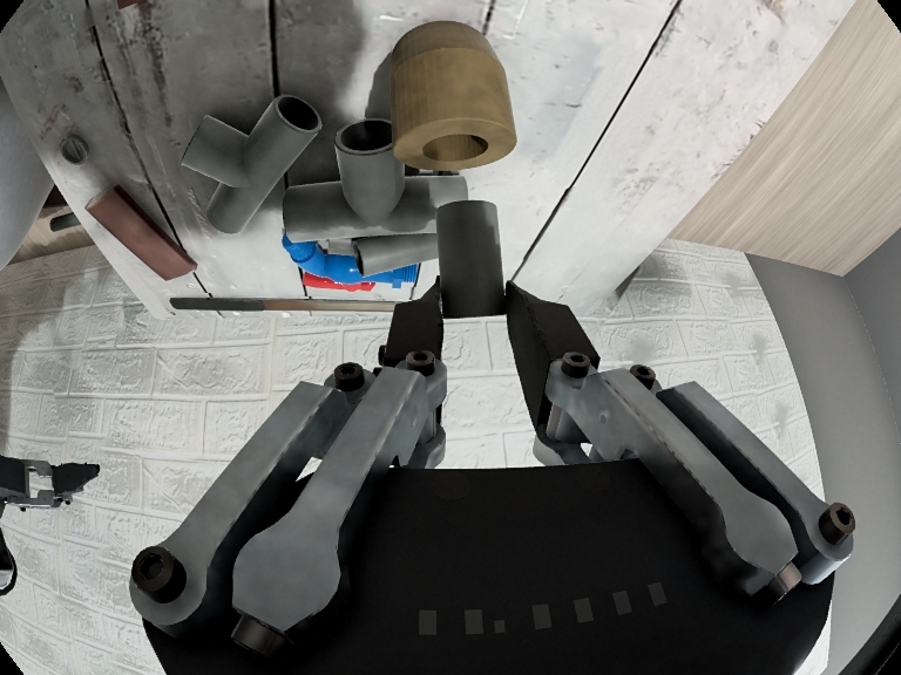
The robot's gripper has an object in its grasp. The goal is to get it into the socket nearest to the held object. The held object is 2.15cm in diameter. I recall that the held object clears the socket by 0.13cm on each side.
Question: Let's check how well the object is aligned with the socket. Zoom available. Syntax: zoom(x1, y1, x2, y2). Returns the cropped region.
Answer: zoom(290, 100, 570, 380)
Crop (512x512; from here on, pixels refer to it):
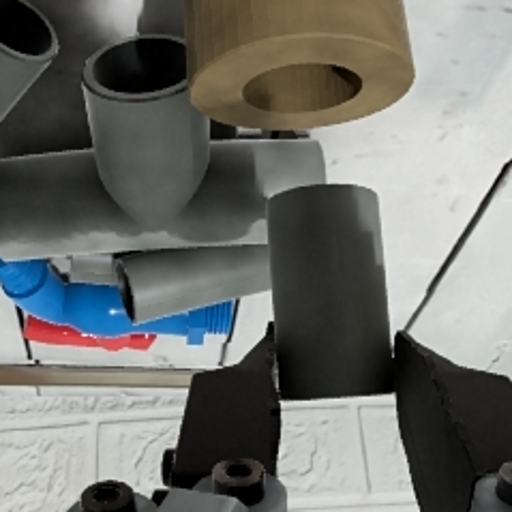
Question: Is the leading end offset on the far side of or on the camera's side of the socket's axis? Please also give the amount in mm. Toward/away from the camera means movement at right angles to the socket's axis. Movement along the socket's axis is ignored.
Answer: Camera's side, 0.8 mm
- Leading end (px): (321, 199)
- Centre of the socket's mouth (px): (302, 89)
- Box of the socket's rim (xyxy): [241, 63, 362, 112]
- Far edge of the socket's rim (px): (305, 112)
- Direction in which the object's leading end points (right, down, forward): [-0.07, -1.00, -0.06]
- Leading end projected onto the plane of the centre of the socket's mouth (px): (310, 87)
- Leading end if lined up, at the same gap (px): (313, 201)
